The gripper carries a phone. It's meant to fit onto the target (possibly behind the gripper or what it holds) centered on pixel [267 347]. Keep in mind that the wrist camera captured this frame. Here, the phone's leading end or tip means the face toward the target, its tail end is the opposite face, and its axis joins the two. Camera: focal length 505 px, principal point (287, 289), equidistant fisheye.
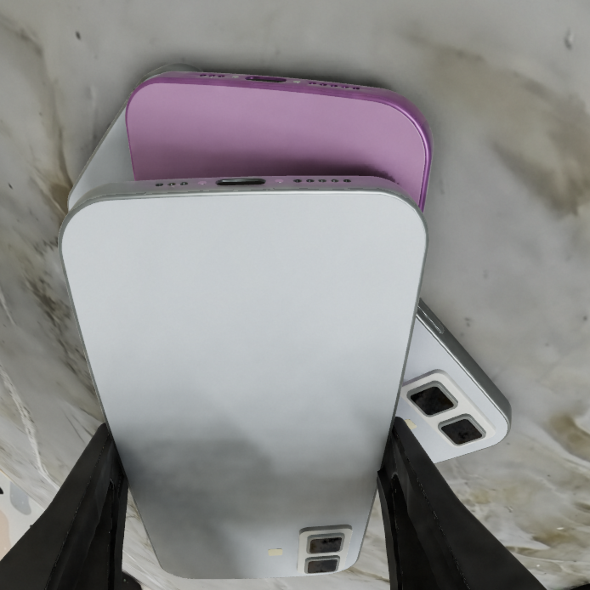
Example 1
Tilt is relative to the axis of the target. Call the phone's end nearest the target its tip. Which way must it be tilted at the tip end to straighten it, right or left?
right
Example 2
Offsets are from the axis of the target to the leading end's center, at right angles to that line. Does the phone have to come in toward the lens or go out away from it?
in
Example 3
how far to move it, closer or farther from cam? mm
closer, 10.6 mm
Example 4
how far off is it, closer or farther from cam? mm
farther, 10.6 mm
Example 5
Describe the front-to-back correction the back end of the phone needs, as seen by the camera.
Leaning away from the camera
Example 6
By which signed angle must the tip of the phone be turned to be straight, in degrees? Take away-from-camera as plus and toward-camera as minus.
-14°
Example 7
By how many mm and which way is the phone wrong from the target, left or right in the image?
8.3 mm right
